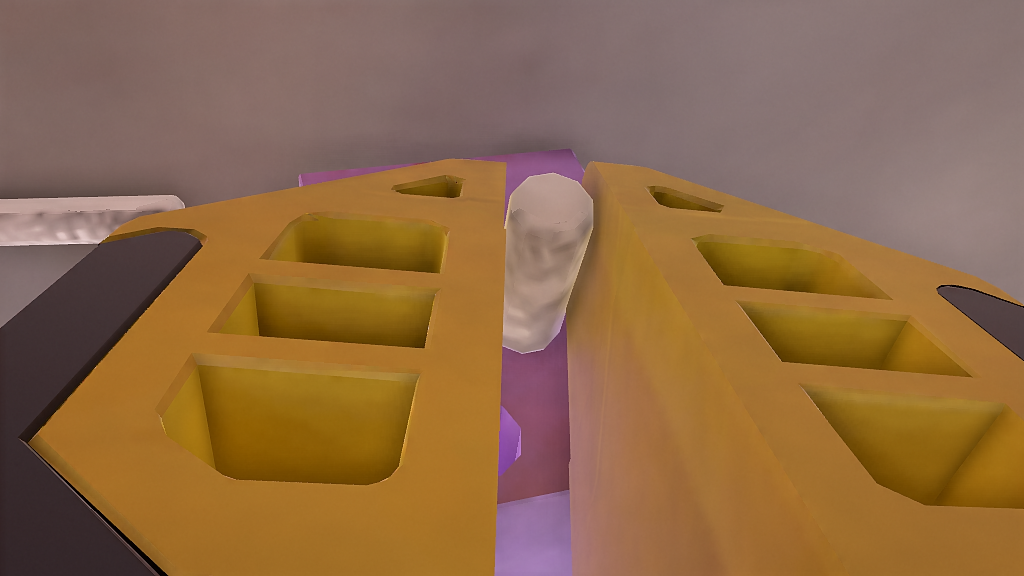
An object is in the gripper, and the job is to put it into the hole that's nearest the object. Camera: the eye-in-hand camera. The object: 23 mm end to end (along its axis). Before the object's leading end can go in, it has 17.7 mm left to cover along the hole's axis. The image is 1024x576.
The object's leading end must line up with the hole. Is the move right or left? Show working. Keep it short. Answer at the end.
Leading end at [522, 326], hole at [471, 437]
Gap along the axis ≈ 17.7 mm
Pushed straight in, it lands at [506, 427]
Its miss has a component of 32.9 px right
Scale that way ≈ 8.29 px/mm
Offset = 32.9 / 8.29 = 4.0 mm
So: Left

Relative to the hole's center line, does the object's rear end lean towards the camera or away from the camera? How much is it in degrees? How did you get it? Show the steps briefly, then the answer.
If it were straight, the object would be seen about 45° from end-on
It's seen about 30° from end-on
Its rear end leans 45 - 30 = 15° towards the camera, so its leading end points away from the camera
So: Towards, 15°

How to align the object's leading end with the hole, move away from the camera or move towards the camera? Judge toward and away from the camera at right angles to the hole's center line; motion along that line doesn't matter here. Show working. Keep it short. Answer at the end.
Leading end at [522, 326], hole at [471, 437]
Gap along the axis ≈ 17.7 mm
Pushed straight in, it lands at [506, 427]
Its miss has a component of 14.8 px away from the camera
Scale that way ≈ 6.59 px/mm
Offset = 14.8 / 6.59 = 2.2 mm
So: Towards

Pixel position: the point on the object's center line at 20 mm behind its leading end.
[549, 220]

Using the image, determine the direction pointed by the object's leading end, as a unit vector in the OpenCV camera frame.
[-0.11, 0.51, 0.85]

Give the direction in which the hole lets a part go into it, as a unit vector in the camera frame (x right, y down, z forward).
[-0.11, 0.72, 0.68]

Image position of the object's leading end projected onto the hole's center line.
[484, 335]

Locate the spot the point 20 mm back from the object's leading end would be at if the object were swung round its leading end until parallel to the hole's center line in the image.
[547, 179]
